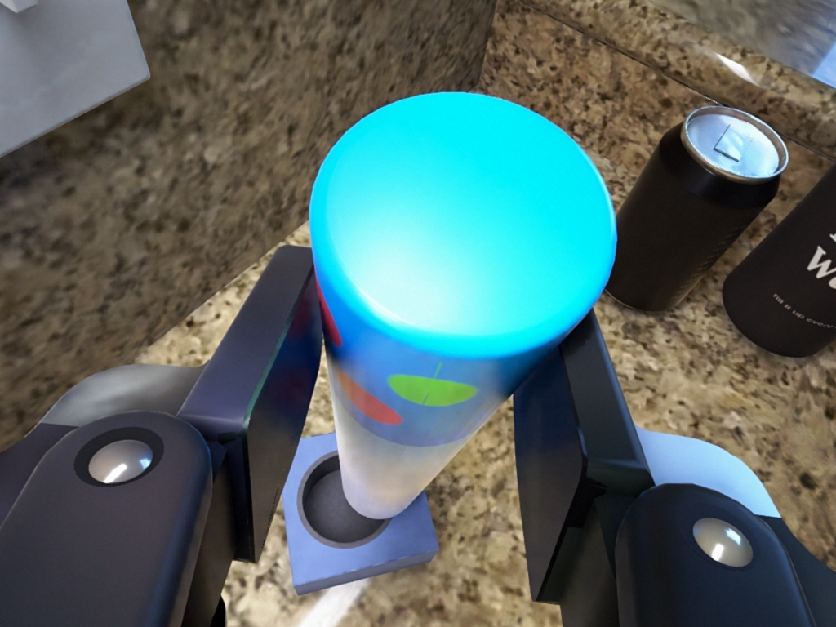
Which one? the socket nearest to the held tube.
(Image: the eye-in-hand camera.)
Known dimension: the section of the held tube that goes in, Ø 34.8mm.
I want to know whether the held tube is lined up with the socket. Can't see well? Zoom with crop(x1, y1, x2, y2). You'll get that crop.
crop(190, 287, 530, 627)
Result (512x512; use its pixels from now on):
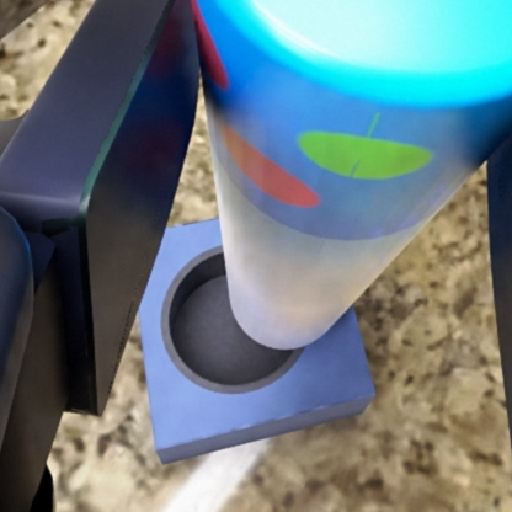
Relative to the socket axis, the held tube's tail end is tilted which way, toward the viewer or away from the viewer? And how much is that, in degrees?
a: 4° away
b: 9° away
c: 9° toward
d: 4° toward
c
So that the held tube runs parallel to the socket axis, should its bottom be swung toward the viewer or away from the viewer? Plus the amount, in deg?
9° toward
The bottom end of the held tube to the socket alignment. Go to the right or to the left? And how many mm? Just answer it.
14.1 mm left
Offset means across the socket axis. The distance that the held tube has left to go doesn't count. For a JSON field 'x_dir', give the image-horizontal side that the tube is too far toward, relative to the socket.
right
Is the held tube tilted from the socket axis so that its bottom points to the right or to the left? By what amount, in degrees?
1° right
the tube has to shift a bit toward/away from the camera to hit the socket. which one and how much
toward, 7.3 mm
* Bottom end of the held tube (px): (286, 289)
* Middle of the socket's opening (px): (237, 314)
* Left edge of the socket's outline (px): (169, 308)
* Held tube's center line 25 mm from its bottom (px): (288, 278)
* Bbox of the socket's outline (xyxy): [168, 250, 303, 384]
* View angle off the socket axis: 15°
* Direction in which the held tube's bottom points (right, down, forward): [-0.09, 0.40, 0.91]
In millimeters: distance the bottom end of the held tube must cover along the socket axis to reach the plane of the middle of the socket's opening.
Unclear when looking along the axis: roughly 1 to 30 mm. A side view would settle it.
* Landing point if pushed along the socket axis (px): (285, 295)
